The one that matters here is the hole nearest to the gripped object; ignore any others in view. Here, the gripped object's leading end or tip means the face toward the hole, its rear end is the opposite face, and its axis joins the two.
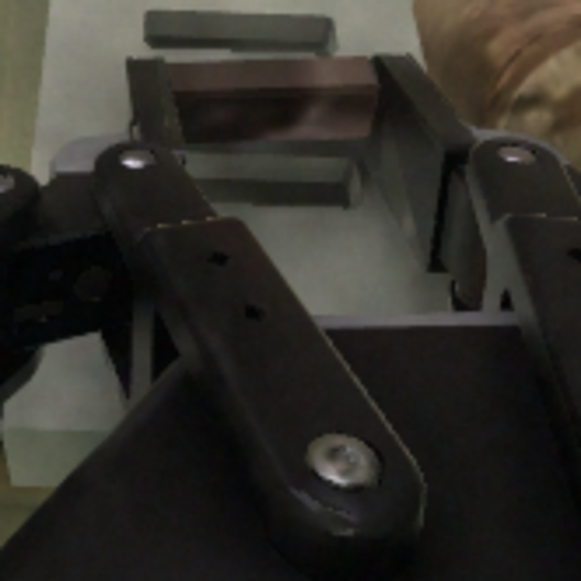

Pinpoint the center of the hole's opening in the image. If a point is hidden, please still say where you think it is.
(250, 179)
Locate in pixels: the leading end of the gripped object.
(264, 125)
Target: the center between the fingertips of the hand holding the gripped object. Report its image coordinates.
(263, 104)
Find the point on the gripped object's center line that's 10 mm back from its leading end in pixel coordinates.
(269, 89)
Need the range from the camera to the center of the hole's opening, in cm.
17.9 cm
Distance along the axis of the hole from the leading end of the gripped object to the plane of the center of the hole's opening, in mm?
5.9 mm
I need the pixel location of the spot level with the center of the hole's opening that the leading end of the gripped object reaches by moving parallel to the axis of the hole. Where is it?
(260, 143)
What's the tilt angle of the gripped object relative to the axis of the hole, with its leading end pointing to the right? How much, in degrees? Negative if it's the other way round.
2.2
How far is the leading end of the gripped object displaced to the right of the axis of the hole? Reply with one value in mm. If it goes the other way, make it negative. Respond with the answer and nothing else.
0.4
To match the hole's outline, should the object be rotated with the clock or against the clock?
with
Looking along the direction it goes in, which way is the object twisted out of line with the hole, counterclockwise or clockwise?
It's twisted 4.1° counterclockwise out of line.
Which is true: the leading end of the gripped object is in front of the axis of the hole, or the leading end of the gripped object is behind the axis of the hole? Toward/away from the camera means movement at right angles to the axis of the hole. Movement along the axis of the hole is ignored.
Behind
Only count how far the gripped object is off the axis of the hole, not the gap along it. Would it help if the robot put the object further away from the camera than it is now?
No
